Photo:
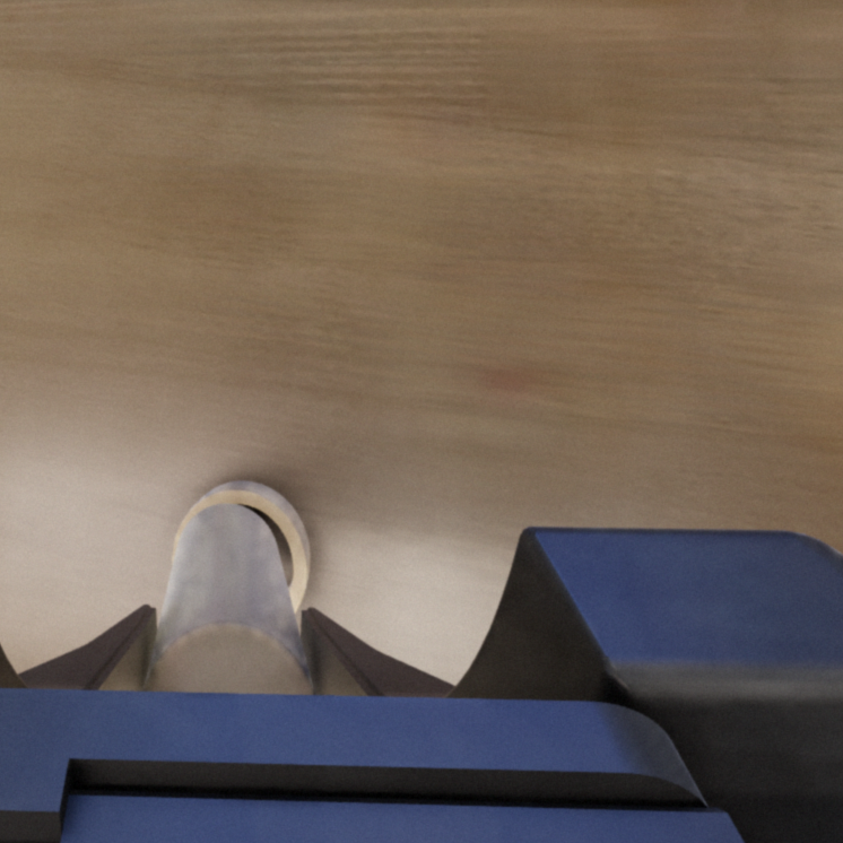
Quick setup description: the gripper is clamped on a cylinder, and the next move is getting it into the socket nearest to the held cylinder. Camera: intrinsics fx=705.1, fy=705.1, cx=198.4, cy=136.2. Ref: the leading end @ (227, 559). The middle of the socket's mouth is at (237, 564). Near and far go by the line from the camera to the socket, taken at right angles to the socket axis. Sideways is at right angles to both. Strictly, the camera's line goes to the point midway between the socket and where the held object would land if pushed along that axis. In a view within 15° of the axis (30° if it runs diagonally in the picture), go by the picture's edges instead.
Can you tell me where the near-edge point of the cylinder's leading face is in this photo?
(253, 511)
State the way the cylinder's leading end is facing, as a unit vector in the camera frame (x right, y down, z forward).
[0.03, 0.27, 0.96]
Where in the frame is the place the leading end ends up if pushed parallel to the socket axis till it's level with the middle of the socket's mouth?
(234, 547)
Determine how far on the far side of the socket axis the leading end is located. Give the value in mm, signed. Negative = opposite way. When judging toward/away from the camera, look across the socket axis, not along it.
-3
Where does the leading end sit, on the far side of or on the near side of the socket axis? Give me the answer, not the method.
Near side
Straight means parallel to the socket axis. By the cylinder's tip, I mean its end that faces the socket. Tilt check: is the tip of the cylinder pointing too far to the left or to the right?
left
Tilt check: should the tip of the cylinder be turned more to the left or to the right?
right
